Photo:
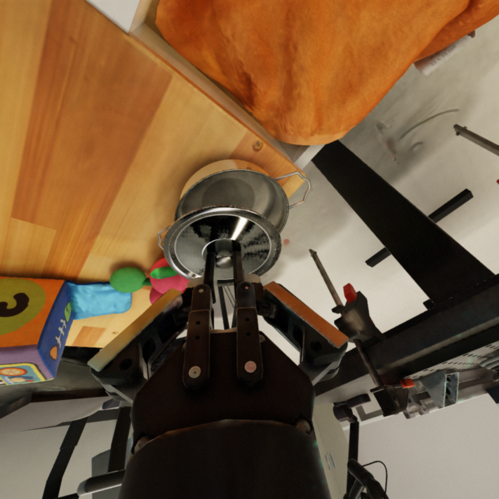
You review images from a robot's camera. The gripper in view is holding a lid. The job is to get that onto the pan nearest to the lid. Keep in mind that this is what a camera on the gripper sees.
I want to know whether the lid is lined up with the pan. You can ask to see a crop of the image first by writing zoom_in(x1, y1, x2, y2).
zoom_in(110, 120, 380, 390)
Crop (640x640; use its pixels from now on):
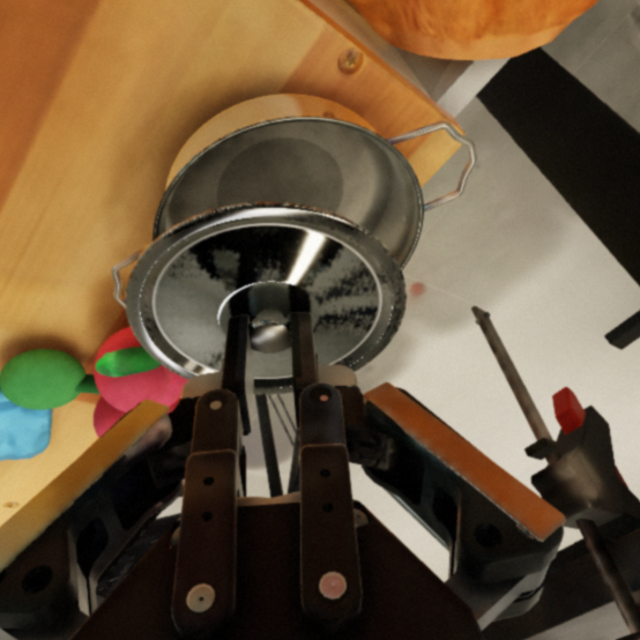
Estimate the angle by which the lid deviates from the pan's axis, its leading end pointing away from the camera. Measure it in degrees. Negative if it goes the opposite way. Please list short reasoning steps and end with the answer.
Leading end at (269, 310)
10 mm back along its center line: (270, 331)
If it were straight, that would be at (274, 331)
The difference has a component of 0.4 px toward the camera
At about 1.84 px/mm, that's 0.4 / 1.84 = 0.2 mm
Its tail end leans asin(0.2 / 10) = 1° that way, so its leading end points away from the camera
=> +1
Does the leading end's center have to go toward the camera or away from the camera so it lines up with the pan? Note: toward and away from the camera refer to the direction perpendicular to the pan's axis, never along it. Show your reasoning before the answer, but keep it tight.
Leading end at (269, 310), pan at (294, 242)
Gap along the axis ≈ 17.9 mm
Pushed straight on, it lands at (263, 276)
Its miss has a component of 26.1 px away from the camera
Scale that way ≈ 1.96 px/mm
Offset = 26.1 / 1.96 = 13.3 mm
=> Toward
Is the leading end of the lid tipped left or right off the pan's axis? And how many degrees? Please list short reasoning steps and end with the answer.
Leading end at (269, 310)
10 mm back along its center line: (270, 331)
If it were straight, that would be at (274, 331)
The difference has a component of 3.6 px left
At about 2.87 px/mm, that's 3.6 / 2.87 = 1.3 mm
Its tail end leans asin(1.3 / 10) = 7° that way, so its leading end points right
=> 7° right
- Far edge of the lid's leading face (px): (290, 387)
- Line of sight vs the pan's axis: 42°
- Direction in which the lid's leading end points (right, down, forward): [-0.09, -0.73, 0.68]
